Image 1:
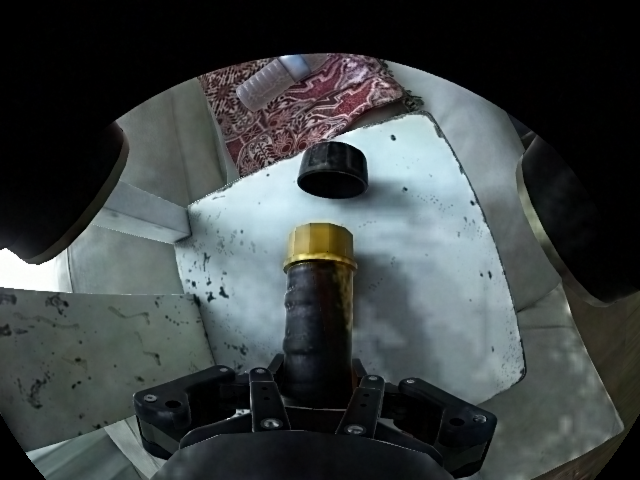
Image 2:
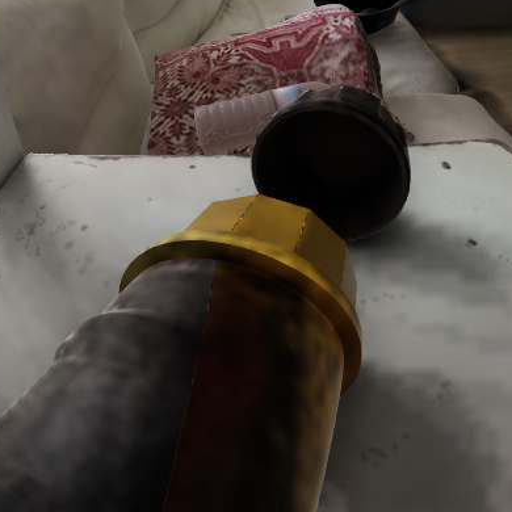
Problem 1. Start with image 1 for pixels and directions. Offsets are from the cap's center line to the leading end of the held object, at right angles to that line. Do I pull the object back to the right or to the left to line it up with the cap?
right
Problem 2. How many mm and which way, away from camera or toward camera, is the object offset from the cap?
9 mm away from the camera.
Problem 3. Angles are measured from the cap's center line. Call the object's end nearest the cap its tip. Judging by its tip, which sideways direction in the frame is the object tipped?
Left
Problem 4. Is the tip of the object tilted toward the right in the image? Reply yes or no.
no
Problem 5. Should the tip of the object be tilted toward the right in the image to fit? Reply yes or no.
yes
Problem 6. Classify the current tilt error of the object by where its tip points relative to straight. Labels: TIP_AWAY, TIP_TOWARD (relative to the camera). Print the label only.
TIP_AWAY
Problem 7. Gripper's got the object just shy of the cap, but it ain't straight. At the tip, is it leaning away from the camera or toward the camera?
Away
